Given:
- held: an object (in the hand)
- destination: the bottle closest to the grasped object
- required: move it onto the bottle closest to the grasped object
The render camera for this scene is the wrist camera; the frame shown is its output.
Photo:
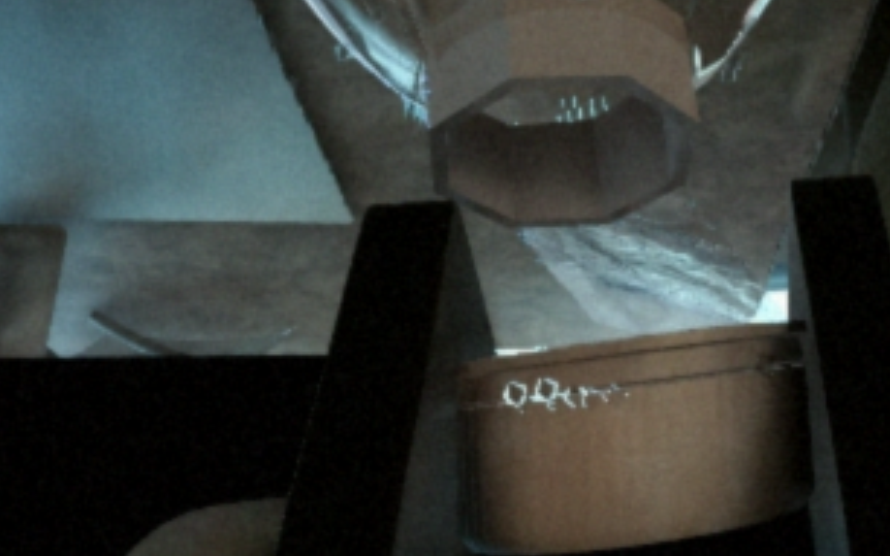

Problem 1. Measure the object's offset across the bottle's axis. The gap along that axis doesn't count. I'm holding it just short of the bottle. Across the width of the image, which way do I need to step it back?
To the left.
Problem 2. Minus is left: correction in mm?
-4 mm
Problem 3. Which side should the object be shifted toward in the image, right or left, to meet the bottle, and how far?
Left, 4 mm
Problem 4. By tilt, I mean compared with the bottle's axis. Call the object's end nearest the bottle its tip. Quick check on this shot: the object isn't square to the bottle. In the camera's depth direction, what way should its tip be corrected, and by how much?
Away from the camera, 23.8°
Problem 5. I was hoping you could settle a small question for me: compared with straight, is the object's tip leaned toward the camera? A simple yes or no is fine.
Yes
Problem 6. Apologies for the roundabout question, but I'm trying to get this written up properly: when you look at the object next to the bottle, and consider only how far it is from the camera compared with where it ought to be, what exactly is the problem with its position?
It's too close to the camera
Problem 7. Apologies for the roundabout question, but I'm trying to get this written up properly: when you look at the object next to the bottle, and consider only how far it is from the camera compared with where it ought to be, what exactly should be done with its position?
Move it farther from the camera
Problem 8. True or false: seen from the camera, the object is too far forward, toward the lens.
True
